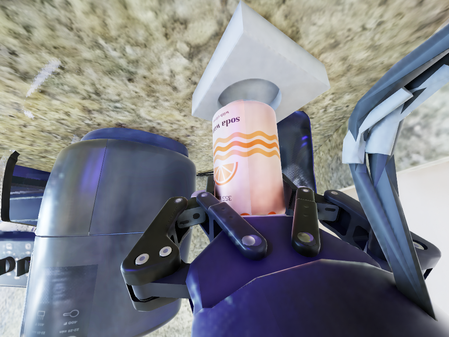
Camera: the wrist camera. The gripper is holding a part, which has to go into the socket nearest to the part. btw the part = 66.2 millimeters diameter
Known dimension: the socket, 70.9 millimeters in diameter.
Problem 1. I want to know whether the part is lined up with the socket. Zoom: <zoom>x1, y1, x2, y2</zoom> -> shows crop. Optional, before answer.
<zoom>120, 40, 320, 240</zoom>
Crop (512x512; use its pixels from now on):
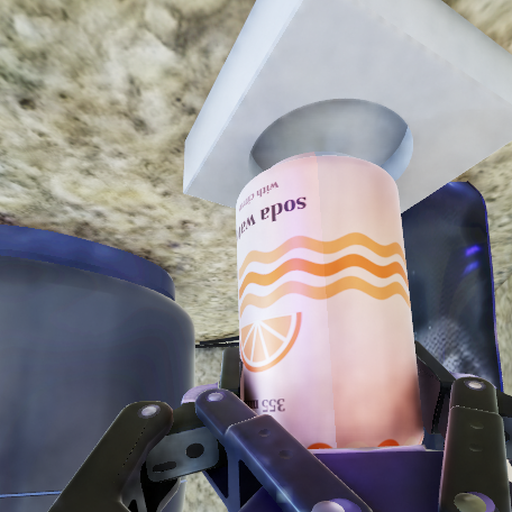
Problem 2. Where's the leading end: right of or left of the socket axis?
left
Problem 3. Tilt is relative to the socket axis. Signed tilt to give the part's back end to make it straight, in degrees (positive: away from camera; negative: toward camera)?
-7°
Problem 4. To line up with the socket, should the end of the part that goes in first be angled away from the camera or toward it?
away
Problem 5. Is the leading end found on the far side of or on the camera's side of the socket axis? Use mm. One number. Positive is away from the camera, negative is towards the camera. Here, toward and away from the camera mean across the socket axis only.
-5.7
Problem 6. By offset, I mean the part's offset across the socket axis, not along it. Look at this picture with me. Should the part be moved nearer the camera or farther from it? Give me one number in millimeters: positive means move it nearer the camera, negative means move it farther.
-5.7 mm
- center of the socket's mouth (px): (328, 165)
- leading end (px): (313, 183)
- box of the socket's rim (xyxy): [248, 98, 412, 211]
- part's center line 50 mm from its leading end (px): (321, 298)
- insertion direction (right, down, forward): [-0.03, -0.96, 0.30]
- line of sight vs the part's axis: 60 degrees
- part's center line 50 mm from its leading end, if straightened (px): (321, 294)
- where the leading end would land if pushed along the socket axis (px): (312, 159)
